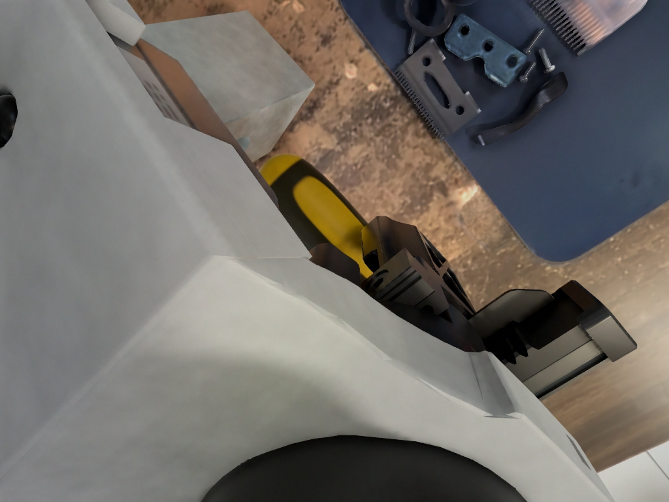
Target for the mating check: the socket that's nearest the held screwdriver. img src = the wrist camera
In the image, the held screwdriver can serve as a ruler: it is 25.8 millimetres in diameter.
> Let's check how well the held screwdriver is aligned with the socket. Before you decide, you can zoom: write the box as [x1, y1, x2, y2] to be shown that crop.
[190, 0, 540, 350]
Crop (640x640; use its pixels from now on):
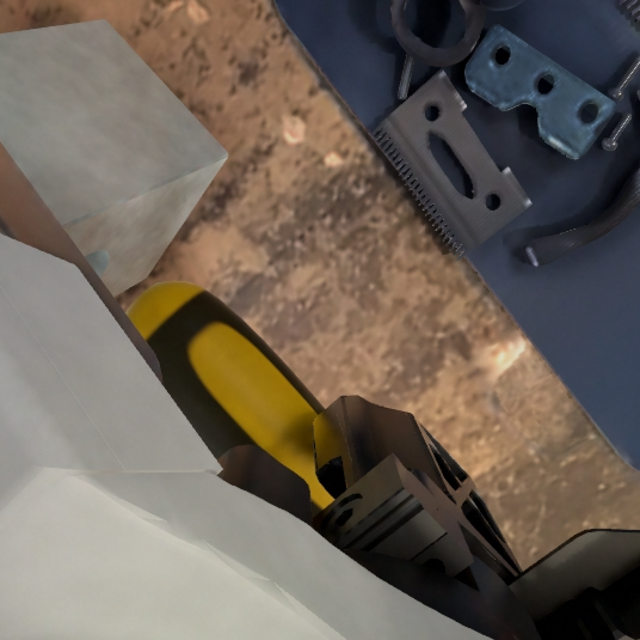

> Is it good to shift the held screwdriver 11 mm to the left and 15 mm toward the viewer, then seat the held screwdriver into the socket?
Not yet. That move goes the wrong way. Shift the held screwdriver 11 mm to the left and 15 mm away from the viewer. Then push it straight in.

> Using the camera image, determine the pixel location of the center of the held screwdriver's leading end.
(139, 295)

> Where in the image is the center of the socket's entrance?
(66, 292)

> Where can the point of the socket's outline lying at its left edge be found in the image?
(25, 331)

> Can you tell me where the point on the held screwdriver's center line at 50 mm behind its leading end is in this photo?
(298, 466)

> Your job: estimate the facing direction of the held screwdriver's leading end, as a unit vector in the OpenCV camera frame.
[-0.68, -0.73, -0.08]

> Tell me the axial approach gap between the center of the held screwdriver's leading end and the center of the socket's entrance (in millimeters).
15 mm

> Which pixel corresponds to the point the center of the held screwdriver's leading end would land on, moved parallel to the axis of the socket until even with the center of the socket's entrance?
(89, 242)

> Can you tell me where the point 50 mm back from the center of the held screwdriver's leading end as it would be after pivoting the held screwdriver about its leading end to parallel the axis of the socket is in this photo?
(300, 465)

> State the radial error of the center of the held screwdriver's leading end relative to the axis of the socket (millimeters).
19 mm

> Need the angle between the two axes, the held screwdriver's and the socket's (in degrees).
1°
